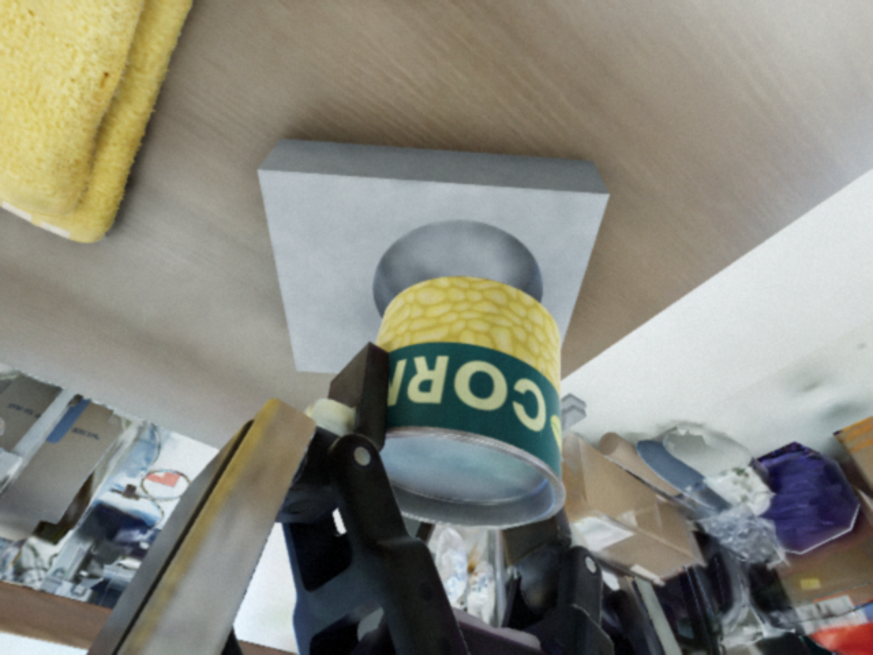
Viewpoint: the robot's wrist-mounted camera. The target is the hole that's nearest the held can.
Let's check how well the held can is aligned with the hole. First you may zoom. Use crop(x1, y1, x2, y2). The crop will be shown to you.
crop(230, 140, 690, 600)
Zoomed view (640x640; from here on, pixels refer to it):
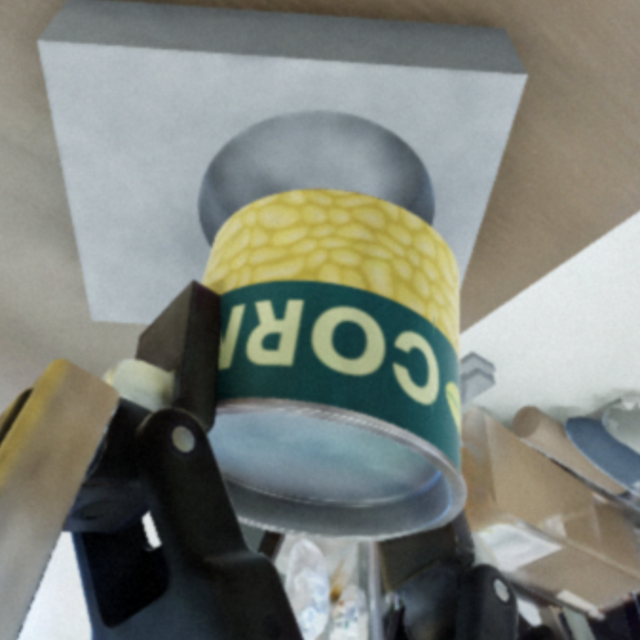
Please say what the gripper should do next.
Tilt the held can's tail end 7 degrees right and 8 degrees to the near side, pivoting on its leading end. Move the held can 4.6 mm left. Then slide it straight in.
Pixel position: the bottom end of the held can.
(332,276)
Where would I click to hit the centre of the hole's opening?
(315,215)
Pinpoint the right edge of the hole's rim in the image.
(434,214)
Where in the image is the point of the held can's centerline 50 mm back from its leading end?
(305,458)
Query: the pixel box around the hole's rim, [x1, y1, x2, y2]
[197, 110, 435, 298]
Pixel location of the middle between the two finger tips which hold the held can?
(299,363)
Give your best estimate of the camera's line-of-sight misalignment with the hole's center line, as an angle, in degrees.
38 degrees
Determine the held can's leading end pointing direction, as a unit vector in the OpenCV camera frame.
[0.16, -0.76, 0.63]
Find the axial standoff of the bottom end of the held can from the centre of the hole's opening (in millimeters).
25.3 mm
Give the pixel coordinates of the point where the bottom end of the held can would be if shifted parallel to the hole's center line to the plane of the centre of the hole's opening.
(331,216)
